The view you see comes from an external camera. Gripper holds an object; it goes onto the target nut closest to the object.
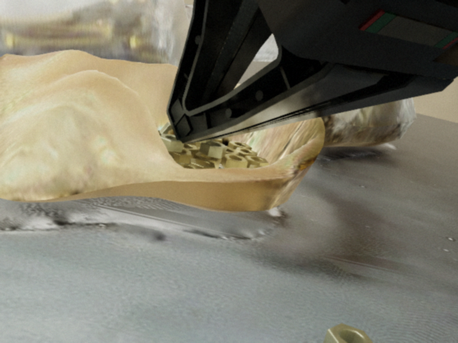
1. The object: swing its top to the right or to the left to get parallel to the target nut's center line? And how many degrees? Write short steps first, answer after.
Lower end at [197, 139]
10 mm back along its center line: [202, 110]
If it were straight, that would be at [203, 110]
The difference has a component of 1.8 px to the left
At about 3.06 px/mm, that's 1.8 / 3.06 = 0.6 mm
Its top leans asin(0.6 / 10) = 3° that way, so its lower end points to the right
=> Right, 3 degrees

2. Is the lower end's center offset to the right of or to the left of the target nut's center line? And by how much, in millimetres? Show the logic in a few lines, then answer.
Lower end at [197, 139], target nut at [203, 162]
Gap along the axis ≈ 4.7 mm
Pushed straight on, it lands at [193, 152]
Its miss has a component of 11.0 px to the left
Scale that way ≈ 3.06 px/mm
Offset = 11.0 / 3.06 = 3.6 mm
=> Left, 3.6 mm

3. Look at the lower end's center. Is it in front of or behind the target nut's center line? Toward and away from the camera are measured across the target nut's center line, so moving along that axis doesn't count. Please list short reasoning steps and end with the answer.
Lower end at [197, 139], target nut at [203, 162]
Gap along the axis ≈ 4.7 mm
Pushed straight on, it lands at [193, 152]
Its miss has a component of 7.4 px away from the viewer
Scale that way ≈ 0.83 px/mm
Offset = 7.4 / 0.83 = 8.9 mm
=> Behind
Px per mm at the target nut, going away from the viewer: 0.9
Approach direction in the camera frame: [-0.24, 0.93, 0.28]
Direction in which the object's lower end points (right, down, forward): [-0.18, 0.95, 0.26]
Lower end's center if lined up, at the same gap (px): [206, 148]
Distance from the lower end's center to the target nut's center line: 9.7 mm
